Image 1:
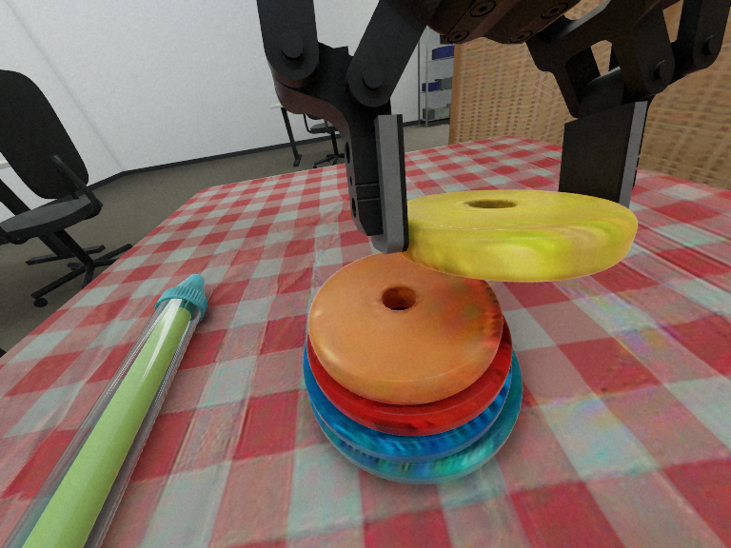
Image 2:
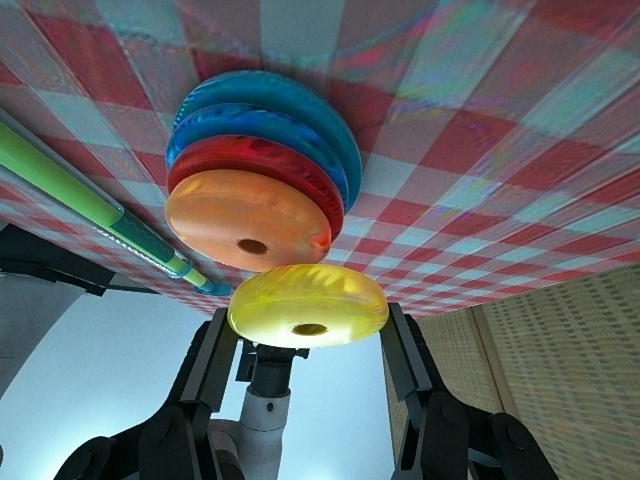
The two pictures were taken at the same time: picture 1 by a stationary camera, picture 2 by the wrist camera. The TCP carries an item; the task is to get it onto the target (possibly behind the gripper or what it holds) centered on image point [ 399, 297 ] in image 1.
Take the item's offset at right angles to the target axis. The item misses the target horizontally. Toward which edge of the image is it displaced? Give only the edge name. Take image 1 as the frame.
right

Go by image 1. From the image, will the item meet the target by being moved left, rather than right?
Yes

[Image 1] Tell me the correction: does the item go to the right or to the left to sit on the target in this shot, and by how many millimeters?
To the left, 34.8 millimeters

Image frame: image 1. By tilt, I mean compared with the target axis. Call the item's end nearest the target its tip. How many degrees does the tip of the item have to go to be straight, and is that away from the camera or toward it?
13°, away from the camera
